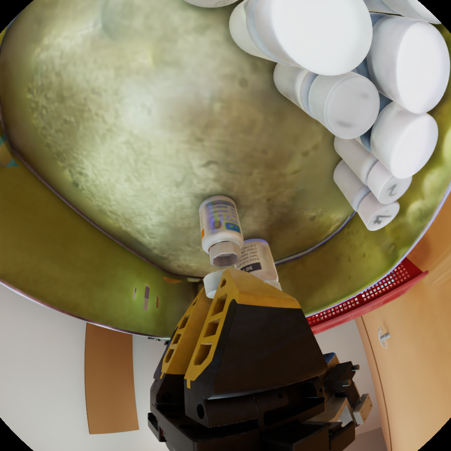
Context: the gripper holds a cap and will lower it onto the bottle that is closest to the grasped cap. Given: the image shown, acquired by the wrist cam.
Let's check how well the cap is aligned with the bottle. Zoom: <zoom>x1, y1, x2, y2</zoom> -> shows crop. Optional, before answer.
<zoom>170, 210, 270, 310</zoom>
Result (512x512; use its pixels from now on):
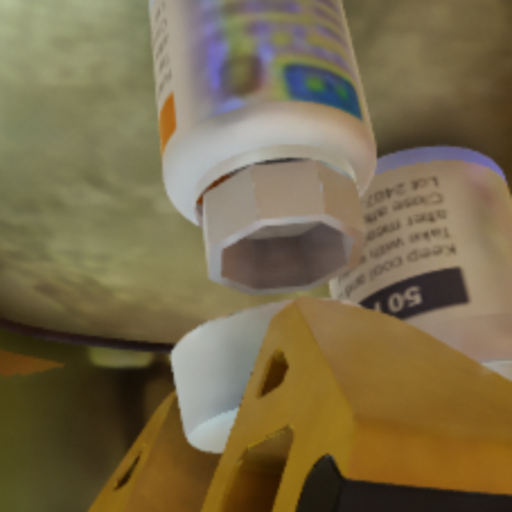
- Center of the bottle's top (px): (285, 258)
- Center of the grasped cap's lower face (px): (270, 336)
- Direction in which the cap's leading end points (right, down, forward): [-0.21, -0.82, 0.53]
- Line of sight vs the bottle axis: 61.5°
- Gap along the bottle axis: 5.1 mm
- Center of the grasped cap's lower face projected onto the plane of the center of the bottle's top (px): (264, 298)
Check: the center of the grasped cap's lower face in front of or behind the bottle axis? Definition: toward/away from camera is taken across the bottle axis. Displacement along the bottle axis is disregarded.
Behind
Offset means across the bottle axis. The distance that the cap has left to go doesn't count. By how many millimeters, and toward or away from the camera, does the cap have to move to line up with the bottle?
9.5 mm toward the camera.
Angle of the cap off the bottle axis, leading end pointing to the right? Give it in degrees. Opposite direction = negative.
-3.9
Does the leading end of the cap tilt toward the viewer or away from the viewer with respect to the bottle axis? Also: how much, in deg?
Toward, 6.2°
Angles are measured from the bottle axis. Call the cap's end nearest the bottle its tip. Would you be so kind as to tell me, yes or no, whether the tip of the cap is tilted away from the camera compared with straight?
No
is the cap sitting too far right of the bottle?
no
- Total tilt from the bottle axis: 7.3°
